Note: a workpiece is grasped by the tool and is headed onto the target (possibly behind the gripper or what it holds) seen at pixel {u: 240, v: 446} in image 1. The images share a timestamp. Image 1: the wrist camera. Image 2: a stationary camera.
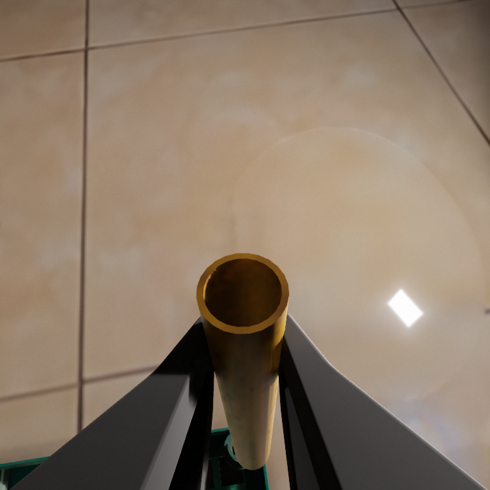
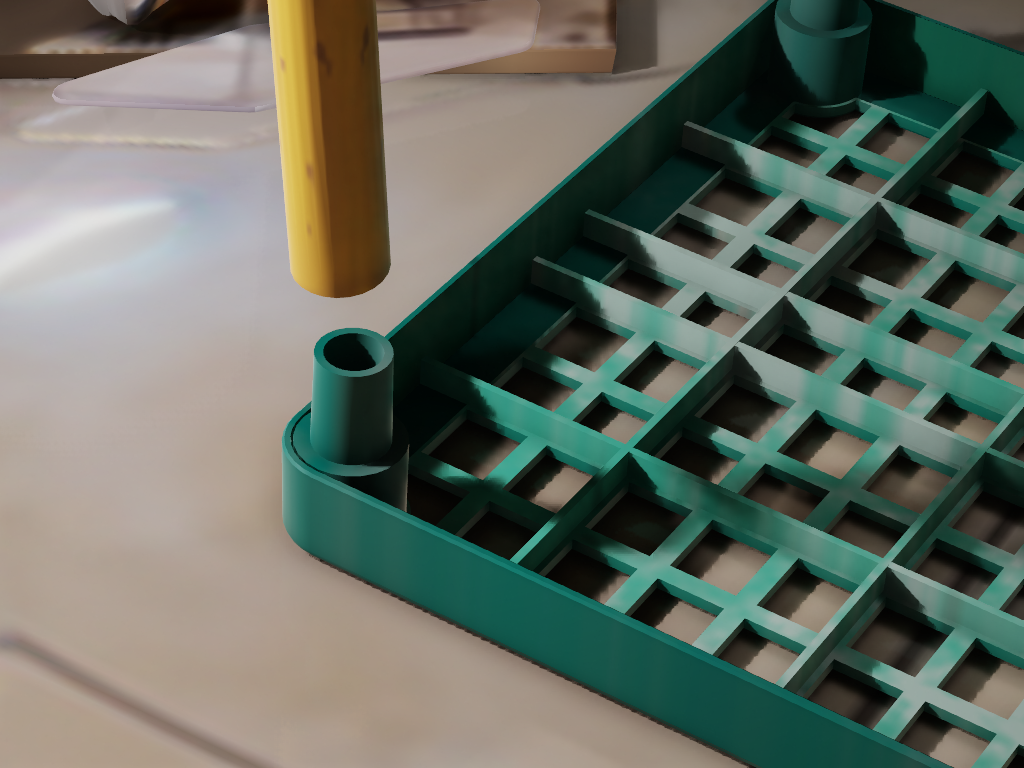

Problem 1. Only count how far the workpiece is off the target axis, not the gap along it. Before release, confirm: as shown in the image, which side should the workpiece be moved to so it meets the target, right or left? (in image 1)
Left
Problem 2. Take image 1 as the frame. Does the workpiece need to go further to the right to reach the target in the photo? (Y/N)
N
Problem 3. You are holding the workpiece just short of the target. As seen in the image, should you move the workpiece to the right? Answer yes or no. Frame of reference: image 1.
No
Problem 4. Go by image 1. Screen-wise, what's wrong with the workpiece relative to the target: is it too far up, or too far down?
It's too far down on the screen.
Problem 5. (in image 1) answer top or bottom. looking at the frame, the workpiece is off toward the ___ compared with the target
bottom
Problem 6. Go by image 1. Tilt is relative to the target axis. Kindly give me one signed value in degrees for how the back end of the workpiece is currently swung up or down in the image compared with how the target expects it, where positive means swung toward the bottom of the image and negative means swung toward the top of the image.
-6.7°
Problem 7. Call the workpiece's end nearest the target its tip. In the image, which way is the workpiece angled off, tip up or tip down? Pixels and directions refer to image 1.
Tip down
